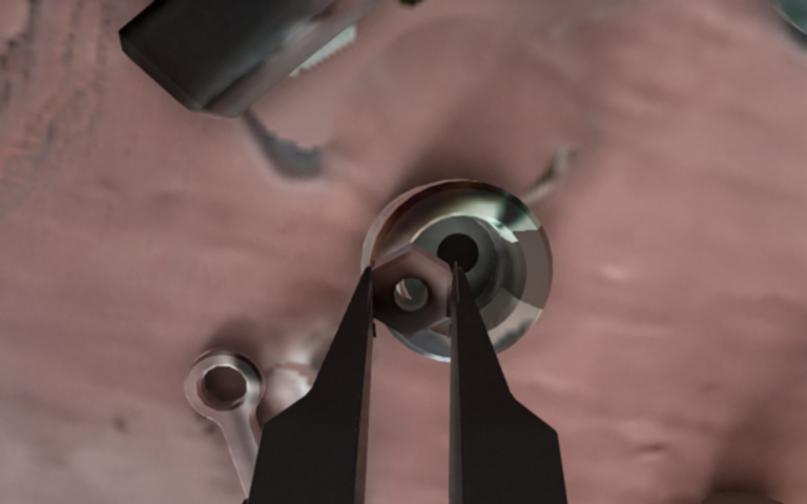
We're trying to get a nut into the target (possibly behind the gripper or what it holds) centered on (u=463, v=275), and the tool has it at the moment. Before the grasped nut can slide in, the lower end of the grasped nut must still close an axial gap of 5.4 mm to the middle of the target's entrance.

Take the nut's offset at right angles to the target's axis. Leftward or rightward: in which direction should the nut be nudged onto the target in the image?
Rightward

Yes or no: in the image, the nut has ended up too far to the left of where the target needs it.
Yes

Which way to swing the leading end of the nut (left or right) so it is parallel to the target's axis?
left

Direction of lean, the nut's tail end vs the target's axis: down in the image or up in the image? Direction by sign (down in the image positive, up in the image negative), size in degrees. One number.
-1

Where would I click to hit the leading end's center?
(411, 283)

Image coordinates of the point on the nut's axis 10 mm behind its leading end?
(411, 295)

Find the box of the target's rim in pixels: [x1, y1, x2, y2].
[401, 213, 525, 335]

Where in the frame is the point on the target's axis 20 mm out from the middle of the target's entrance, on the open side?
(484, 301)

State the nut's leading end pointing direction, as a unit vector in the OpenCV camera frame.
[0.02, -0.16, 0.99]

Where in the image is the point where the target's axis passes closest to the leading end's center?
(468, 281)

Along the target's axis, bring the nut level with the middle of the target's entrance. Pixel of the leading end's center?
(408, 276)
